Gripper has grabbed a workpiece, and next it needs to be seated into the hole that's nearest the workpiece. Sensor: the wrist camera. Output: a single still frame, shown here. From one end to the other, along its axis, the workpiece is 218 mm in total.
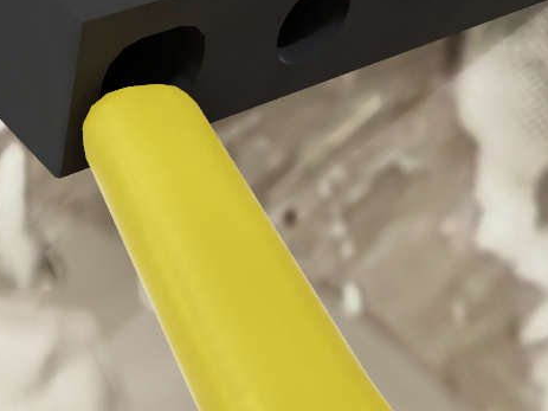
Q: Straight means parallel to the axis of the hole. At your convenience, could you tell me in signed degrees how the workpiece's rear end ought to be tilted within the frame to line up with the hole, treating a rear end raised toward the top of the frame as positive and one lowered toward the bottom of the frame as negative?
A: +13°

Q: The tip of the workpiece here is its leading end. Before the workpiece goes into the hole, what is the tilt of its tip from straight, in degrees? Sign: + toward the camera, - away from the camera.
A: -12°

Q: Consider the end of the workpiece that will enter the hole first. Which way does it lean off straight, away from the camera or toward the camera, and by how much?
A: Away from the camera, 12°

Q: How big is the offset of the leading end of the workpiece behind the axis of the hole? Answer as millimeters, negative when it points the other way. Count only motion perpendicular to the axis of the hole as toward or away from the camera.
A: -1.1

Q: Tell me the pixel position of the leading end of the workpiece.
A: [135, 119]

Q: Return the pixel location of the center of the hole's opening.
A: [152, 76]

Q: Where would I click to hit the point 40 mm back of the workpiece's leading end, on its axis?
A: [259, 357]

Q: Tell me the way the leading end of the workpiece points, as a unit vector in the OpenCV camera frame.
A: [-0.37, -0.74, 0.57]

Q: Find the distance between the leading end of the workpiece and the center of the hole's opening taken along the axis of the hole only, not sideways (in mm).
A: 3.3 mm

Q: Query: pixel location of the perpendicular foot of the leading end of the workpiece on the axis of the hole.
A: [168, 91]

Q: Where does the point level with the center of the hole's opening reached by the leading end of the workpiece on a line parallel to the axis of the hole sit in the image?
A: [120, 104]

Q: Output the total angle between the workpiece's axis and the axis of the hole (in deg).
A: 17 deg
